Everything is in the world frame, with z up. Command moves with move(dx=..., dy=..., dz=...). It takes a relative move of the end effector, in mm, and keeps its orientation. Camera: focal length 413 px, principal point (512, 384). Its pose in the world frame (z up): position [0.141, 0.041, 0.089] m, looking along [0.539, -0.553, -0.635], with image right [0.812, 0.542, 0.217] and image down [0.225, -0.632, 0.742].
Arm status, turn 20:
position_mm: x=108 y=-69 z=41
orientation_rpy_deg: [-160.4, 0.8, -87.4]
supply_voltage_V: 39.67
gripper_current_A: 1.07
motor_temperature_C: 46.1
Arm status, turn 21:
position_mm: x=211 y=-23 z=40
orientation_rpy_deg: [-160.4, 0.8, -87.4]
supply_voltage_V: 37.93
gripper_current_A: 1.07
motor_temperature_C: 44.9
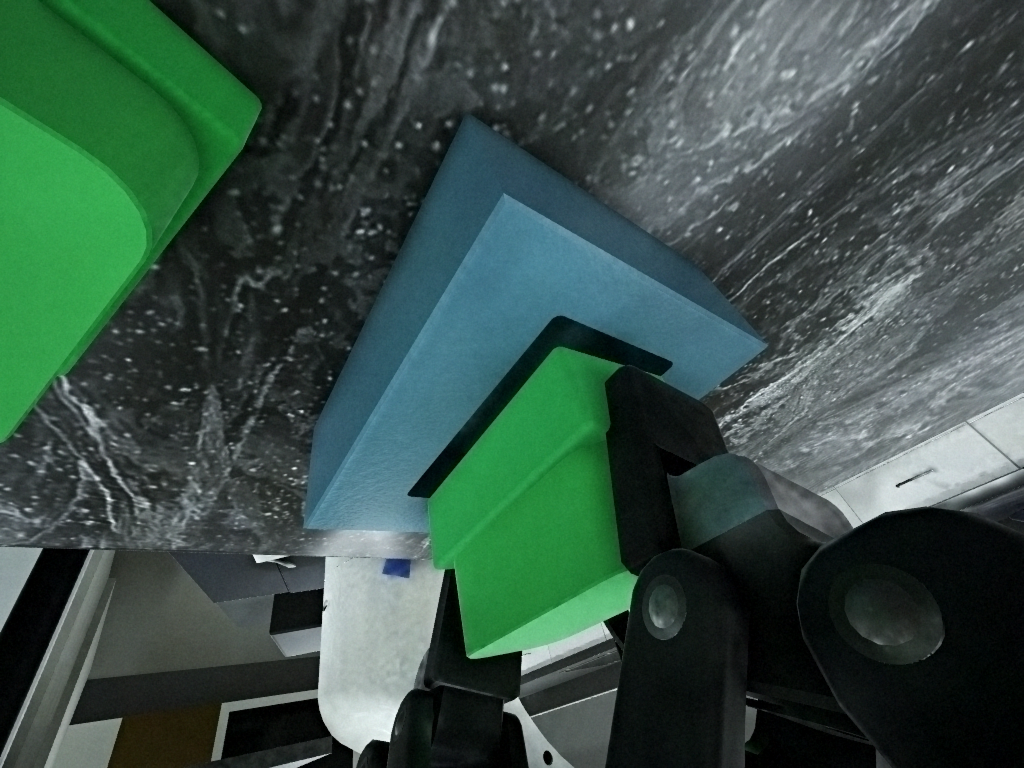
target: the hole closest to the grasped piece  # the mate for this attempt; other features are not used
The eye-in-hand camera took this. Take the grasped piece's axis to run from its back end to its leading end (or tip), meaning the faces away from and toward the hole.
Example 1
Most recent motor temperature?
44.9 C
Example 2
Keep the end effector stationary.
move(dx=0, dy=0, dz=0)
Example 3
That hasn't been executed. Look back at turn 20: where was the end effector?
x=108 y=-69 z=41
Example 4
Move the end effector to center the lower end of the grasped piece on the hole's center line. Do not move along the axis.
move(dx=-3, dy=2, dz=0)
